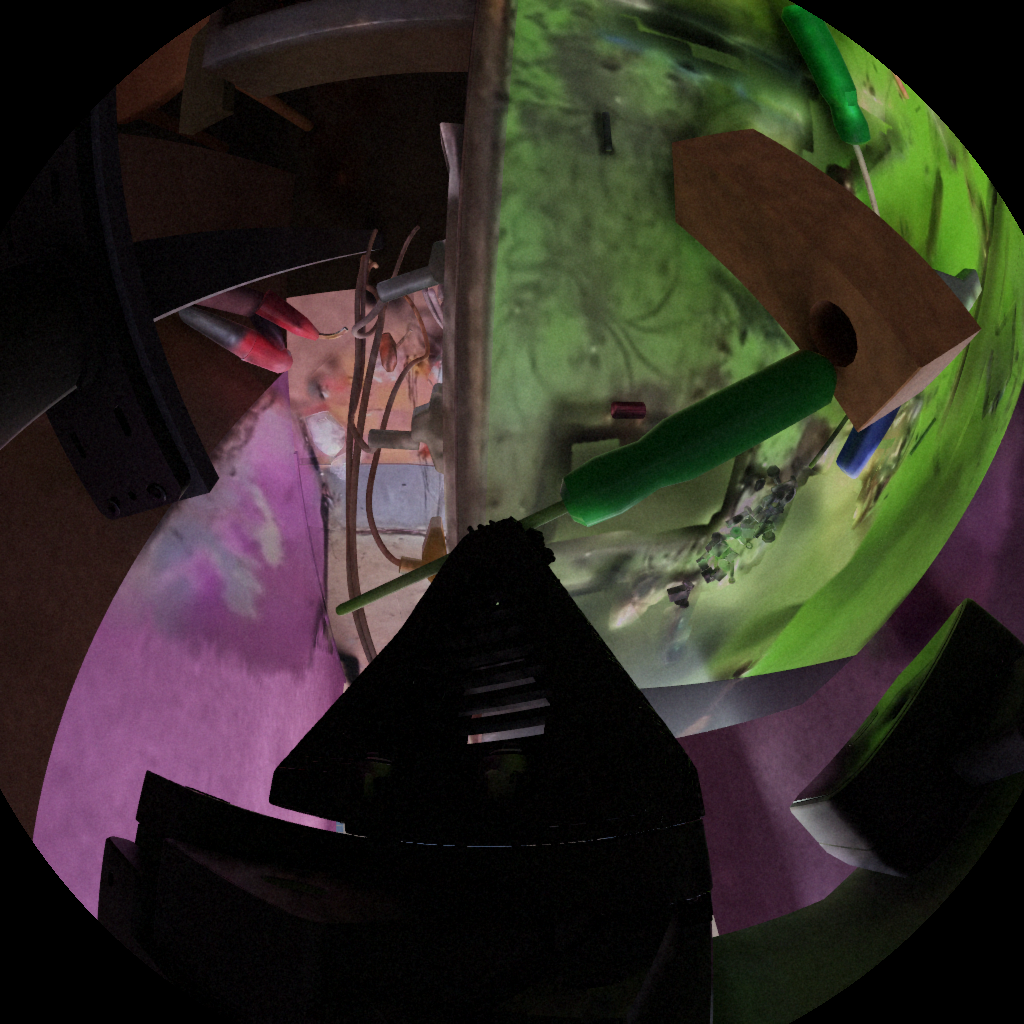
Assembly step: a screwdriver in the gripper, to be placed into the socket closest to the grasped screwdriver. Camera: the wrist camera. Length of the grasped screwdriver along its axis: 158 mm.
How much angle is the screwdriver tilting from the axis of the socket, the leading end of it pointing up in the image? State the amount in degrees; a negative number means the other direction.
1
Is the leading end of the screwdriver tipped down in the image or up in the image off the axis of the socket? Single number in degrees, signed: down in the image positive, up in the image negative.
-1
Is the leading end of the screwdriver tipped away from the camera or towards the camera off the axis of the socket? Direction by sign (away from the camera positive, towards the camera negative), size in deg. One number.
-1
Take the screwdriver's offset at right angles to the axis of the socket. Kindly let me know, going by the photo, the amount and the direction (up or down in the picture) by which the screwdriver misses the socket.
Down, 8.1 mm
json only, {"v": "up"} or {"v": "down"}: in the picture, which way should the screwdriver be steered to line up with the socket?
{"v": "up"}
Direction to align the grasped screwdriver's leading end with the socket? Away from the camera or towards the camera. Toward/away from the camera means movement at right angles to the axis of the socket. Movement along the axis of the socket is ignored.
Towards
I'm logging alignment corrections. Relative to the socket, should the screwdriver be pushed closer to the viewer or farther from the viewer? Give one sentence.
It should be pushed closer to the viewer.
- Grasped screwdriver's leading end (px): (825, 371)
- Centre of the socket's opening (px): (832, 334)
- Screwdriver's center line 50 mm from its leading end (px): (684, 444)
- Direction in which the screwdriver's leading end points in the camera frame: [0.87, -0.44, -0.20]
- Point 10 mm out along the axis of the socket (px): (807, 345)
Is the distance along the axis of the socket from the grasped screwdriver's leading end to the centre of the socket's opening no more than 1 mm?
Yes
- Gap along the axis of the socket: 0.5 mm
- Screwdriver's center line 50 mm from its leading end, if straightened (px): (684, 442)
